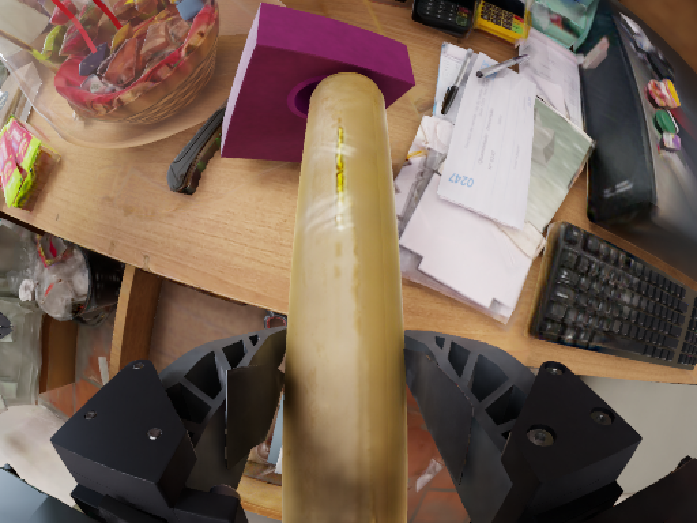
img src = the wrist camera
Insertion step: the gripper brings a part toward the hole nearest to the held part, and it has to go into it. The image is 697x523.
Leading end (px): (347, 100)
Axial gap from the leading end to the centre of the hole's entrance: 9.0 mm
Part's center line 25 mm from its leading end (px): (347, 127)
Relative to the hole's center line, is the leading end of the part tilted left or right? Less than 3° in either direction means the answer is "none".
Right
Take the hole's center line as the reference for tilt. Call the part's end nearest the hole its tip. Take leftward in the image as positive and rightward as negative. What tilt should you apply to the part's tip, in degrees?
4°
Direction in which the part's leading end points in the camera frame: [0.00, -0.92, 0.40]
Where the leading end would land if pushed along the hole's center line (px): (346, 88)
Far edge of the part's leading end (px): (347, 124)
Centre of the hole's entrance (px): (329, 100)
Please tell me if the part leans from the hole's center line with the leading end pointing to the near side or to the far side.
Far side
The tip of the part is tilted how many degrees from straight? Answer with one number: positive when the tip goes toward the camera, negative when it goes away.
-19°
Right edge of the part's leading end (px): (381, 99)
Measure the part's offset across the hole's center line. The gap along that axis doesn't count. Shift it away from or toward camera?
Away
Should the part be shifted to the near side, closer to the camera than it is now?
No
